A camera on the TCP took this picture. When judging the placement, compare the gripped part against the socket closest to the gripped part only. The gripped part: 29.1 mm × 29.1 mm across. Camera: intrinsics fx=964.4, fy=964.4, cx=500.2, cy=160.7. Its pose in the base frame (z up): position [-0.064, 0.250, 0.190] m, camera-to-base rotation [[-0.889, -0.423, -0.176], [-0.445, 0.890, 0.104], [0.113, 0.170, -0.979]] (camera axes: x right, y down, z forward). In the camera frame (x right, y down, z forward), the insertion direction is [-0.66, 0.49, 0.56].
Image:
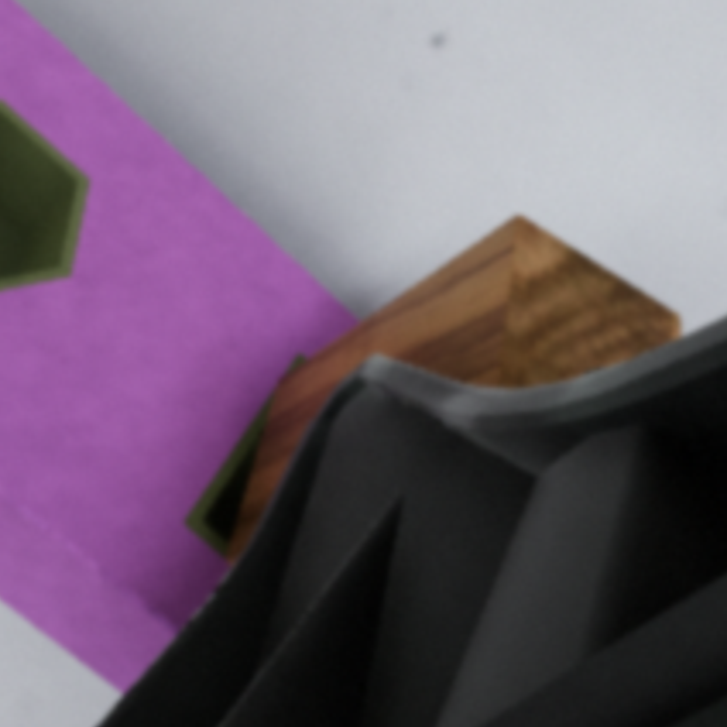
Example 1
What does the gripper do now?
Swing the gripped part's tail end 3 degrees farther from the camera, pivoting on its leading end. Turn it 17 degrees clockwise, as seen from its tail end. Then push it straight in.
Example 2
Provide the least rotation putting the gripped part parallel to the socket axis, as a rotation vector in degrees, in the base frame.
[2, -1, -1]
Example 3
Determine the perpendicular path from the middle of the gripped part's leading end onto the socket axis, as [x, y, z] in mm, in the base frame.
[0.1, 0.0, 0.0]
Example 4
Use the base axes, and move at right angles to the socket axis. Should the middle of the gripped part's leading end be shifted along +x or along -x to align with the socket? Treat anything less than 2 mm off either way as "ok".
ok
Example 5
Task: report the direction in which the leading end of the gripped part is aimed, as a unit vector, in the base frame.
[0.26, 0.77, -0.58]
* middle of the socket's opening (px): [329, 501]
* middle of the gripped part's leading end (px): [334, 499]
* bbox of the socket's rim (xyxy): [201, 368, 433, 652]
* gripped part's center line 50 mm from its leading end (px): [552, 388]
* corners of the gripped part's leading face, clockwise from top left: [277, 377], [424, 447], [394, 626], [222, 563]
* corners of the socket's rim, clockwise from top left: [302, 368], [433, 485], [359, 652], [201, 520]
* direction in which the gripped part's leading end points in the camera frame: [-0.64, 0.48, 0.60]
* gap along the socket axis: 1 mm
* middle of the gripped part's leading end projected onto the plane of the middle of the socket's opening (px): [329, 501]
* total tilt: 3 degrees
